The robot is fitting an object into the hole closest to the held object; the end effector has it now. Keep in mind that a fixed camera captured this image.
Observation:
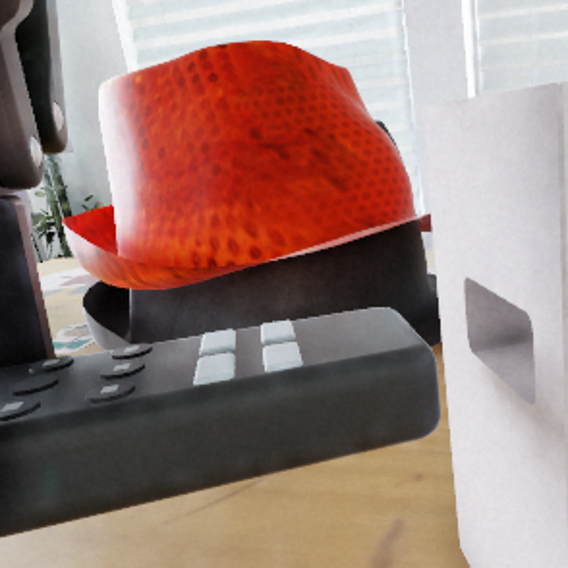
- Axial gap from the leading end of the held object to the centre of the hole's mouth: 14 mm
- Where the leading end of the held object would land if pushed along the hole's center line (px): [490, 348]
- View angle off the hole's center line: 70°
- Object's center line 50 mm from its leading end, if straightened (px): [116, 420]
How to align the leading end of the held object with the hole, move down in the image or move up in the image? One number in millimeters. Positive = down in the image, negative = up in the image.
-2
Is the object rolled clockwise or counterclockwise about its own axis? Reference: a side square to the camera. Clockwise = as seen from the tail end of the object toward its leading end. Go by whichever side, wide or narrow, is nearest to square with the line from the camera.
Clockwise
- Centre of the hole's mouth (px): [495, 335]
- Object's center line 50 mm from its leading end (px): [116, 420]
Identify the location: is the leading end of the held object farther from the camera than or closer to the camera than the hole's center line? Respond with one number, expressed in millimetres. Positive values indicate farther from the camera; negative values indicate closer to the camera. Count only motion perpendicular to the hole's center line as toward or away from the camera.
4
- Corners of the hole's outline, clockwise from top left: [462, 273], [532, 315], [536, 410], [468, 349]
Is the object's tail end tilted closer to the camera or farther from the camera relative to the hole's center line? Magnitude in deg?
0°
